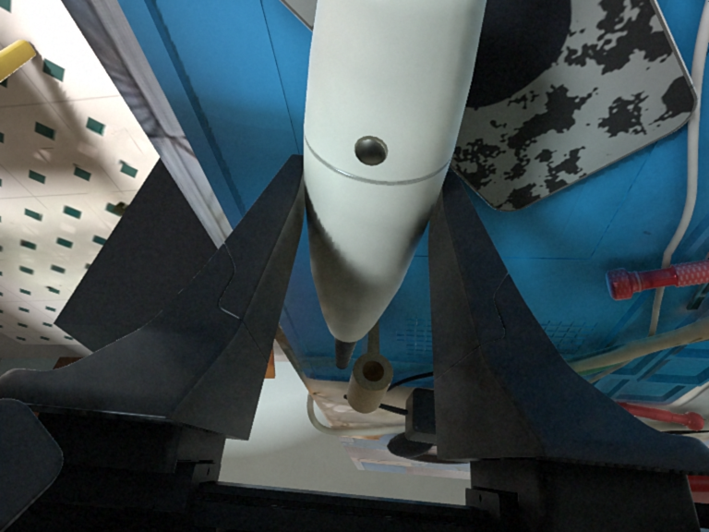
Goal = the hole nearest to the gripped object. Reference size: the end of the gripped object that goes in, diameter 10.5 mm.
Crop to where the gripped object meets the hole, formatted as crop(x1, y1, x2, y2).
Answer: crop(240, 290, 390, 440)
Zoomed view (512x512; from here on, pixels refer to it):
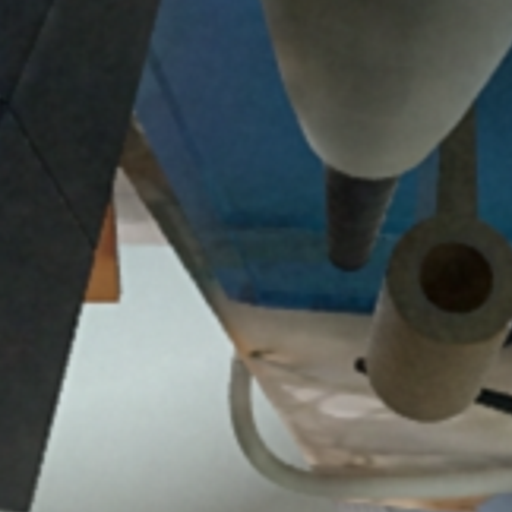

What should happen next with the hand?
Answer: Shift the gripped object 16.4 mm right and 4.5 mm away from the camera. Then push it straight in.

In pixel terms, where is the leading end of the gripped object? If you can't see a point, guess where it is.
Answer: (348, 251)

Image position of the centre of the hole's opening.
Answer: (456, 277)

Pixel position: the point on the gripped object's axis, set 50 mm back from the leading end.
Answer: (377, 77)

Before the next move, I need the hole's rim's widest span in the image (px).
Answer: 76 px

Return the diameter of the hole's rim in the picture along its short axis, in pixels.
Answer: 70 px

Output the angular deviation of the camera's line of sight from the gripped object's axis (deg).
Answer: 24°

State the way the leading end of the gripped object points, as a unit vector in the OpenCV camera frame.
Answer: [-0.09, 0.60, 0.79]

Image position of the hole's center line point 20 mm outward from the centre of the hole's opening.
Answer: (476, 222)

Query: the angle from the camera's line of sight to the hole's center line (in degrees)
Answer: 24°

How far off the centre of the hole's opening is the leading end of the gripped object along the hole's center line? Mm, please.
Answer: 8.2 mm

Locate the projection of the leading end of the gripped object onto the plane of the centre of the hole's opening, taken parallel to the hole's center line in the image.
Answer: (344, 273)

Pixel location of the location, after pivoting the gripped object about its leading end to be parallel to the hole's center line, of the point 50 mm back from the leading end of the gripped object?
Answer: (382, 79)

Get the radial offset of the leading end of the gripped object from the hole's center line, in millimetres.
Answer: 17.0 mm
